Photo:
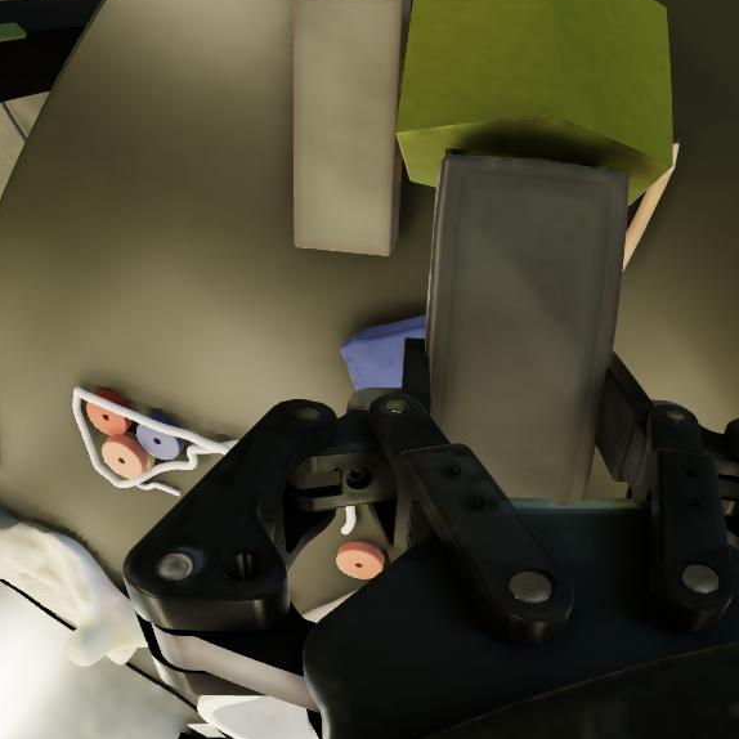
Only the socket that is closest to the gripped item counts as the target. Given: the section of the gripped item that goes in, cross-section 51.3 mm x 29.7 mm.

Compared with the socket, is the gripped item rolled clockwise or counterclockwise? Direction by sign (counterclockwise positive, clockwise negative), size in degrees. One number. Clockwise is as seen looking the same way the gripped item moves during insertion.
-5.8

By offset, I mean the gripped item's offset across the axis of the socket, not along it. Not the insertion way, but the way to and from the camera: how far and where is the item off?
25.1 mm too close to the camera

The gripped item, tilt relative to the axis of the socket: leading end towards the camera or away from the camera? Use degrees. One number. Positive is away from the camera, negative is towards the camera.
-13.6

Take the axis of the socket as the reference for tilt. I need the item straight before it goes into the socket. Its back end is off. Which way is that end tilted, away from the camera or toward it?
Away from the camera.

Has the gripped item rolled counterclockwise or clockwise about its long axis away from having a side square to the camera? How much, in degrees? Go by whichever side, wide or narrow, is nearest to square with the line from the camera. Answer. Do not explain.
10.9° clockwise
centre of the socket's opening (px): (528, 173)
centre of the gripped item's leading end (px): (529, 163)
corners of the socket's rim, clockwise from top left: (444, 147), (621, 168), (597, 196), (447, 179)
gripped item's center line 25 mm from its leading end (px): (522, 252)
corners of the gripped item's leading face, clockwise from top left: (443, 149), (631, 170), (597, 176), (438, 159)
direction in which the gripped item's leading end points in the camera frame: [0.07, -0.98, -0.17]
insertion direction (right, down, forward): [0.12, -0.99, 0.06]
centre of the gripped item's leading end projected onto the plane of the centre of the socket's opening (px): (530, 145)
